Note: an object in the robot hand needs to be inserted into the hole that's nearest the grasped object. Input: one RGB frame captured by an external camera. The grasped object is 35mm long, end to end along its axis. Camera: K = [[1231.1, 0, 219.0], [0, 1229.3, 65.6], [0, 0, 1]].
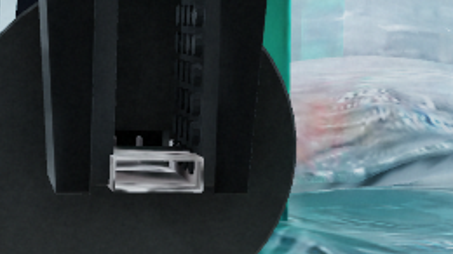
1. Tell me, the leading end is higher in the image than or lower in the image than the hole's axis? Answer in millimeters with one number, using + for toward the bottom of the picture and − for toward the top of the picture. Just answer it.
0.0
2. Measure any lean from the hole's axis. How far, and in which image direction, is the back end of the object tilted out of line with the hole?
6° to the right
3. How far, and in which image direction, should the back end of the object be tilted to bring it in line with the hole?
6° to the left
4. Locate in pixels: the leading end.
(125, 149)
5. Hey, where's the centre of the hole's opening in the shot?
(128, 147)
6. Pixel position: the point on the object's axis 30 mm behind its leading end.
(152, 171)
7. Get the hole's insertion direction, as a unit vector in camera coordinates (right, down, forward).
[-0.10, -0.02, 1.00]
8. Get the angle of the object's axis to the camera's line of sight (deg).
9°
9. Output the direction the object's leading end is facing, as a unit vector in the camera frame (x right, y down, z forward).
[-0.20, -0.03, 0.98]
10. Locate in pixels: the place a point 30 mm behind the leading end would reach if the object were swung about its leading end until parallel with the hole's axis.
(129, 168)
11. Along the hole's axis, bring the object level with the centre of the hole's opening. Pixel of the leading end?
(124, 147)
